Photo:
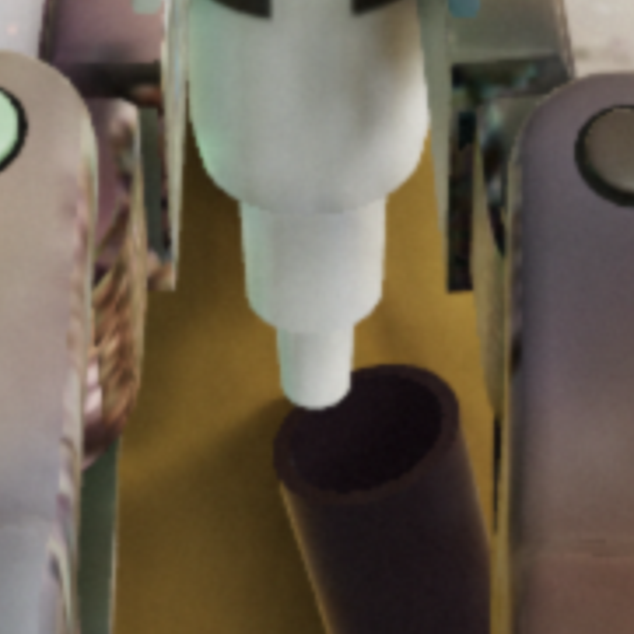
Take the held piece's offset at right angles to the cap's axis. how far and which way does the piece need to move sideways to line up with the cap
2.6 mm right
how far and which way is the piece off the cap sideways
2.6 mm left
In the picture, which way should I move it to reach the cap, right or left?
right
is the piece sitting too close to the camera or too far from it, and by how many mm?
too close to the camera, 0.6 mm
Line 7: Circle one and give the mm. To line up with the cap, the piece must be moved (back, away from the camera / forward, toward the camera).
Back, away from the camera, 0.6 mm
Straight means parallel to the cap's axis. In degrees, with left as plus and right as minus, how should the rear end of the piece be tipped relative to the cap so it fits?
+12°
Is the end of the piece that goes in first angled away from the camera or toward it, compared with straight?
away
